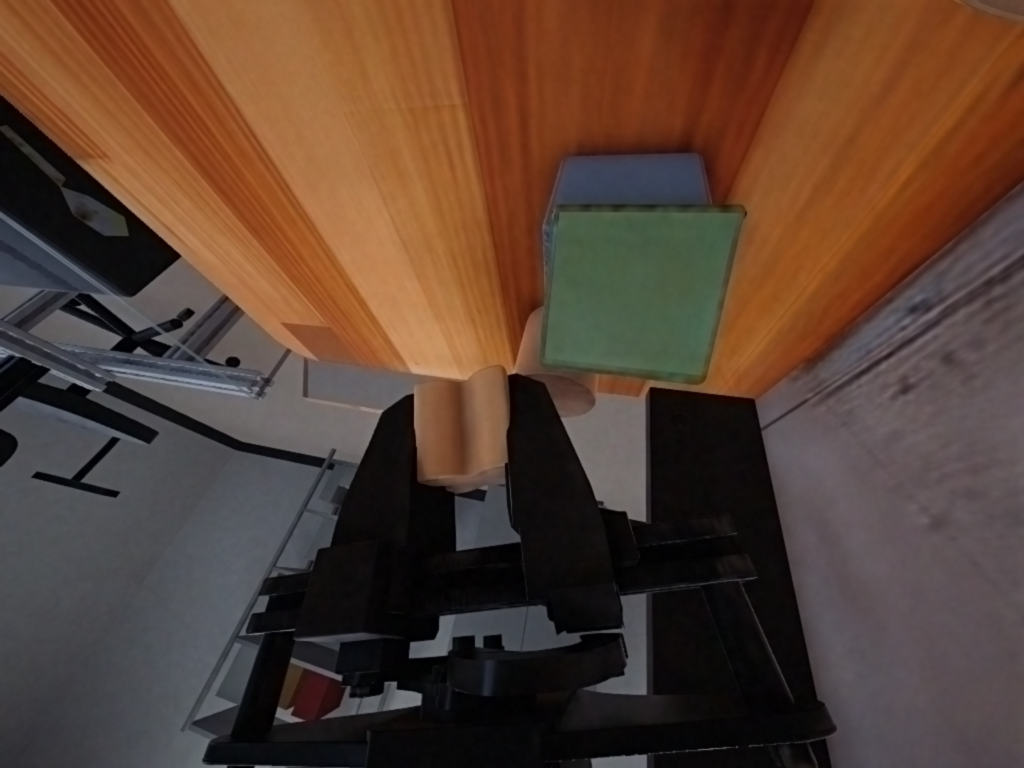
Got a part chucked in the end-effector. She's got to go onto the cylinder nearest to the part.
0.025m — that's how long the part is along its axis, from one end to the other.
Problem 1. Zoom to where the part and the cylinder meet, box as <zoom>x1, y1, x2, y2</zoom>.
<zoom>220, 170, 670, 620</zoom>
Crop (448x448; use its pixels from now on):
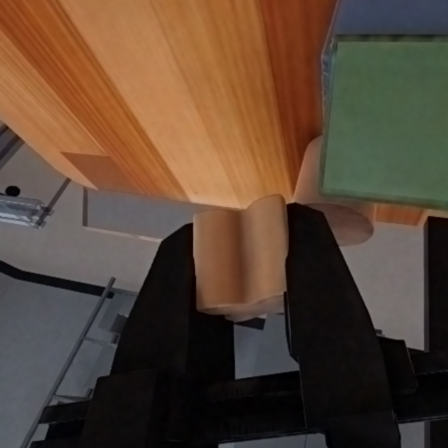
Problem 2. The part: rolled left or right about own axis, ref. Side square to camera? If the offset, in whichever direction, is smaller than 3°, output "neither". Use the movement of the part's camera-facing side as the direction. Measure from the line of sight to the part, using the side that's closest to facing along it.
left
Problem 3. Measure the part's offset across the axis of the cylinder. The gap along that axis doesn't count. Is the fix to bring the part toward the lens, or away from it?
Away from the lens, 11 mm.
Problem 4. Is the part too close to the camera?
Yes.
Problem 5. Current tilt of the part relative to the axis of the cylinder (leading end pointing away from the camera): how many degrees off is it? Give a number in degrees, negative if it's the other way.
-2
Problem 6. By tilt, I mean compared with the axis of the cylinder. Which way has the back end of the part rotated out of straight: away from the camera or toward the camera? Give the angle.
Away from the camera, 2°
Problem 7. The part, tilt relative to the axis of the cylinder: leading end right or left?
left
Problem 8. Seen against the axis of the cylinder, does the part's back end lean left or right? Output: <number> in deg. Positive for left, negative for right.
-20
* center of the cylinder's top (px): (329, 227)
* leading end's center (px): (251, 221)
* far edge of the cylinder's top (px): (321, 244)
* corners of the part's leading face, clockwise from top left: (190, 212), (281, 191), (301, 228), (228, 243)
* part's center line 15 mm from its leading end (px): (255, 271)
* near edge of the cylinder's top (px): (340, 204)
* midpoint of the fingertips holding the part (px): (255, 237)
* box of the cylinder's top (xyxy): [288, 202, 374, 247]
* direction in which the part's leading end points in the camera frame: [-0.12, -0.88, 0.45]
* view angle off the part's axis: 64°
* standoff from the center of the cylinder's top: 11 mm
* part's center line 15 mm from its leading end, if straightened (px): (235, 269)
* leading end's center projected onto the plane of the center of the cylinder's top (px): (261, 191)
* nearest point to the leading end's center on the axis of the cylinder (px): (324, 255)
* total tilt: 20°
